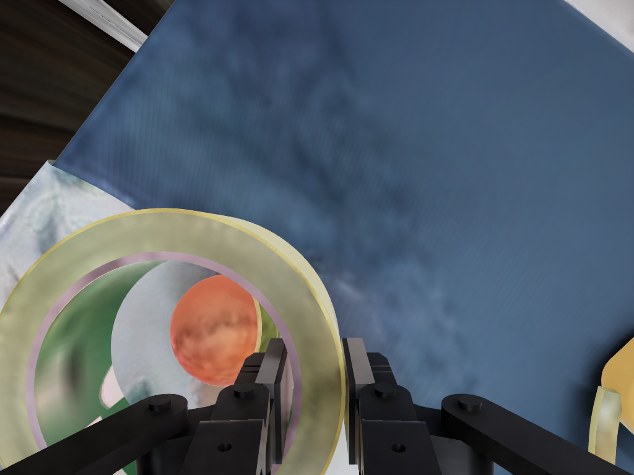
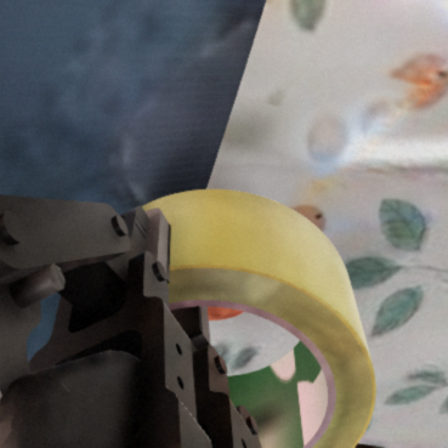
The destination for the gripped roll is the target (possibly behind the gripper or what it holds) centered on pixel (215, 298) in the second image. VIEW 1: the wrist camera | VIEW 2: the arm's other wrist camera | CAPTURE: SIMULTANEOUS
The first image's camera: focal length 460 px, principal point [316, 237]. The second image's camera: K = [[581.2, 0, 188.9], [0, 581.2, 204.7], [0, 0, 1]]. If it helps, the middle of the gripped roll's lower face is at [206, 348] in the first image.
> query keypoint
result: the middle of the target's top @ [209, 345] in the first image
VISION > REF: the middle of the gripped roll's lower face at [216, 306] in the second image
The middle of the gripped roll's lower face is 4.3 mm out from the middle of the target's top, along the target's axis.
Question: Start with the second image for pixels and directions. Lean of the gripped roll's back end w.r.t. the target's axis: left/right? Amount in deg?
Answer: 4 degrees left
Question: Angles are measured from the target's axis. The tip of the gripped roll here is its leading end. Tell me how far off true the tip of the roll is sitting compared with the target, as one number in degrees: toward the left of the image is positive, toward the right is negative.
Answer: -4°
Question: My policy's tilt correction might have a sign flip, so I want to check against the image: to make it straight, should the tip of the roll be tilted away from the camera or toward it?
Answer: The tip should be tilted toward the camera.
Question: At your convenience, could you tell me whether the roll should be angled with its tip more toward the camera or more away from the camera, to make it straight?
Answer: Toward
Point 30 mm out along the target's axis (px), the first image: [182, 372]
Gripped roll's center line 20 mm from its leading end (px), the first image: [191, 363]
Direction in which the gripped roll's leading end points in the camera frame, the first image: [0.02, -0.01, 1.00]
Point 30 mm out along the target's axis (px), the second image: [218, 352]
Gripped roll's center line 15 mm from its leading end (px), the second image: [214, 331]
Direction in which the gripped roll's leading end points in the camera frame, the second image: [0.08, -0.48, 0.88]
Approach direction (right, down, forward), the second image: [0.00, -0.50, 0.87]
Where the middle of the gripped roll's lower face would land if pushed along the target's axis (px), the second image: [216, 299]
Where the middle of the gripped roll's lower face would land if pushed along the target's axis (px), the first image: [209, 345]
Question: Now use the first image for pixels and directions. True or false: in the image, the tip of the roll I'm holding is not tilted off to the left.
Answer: False
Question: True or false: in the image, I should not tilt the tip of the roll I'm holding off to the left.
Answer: True
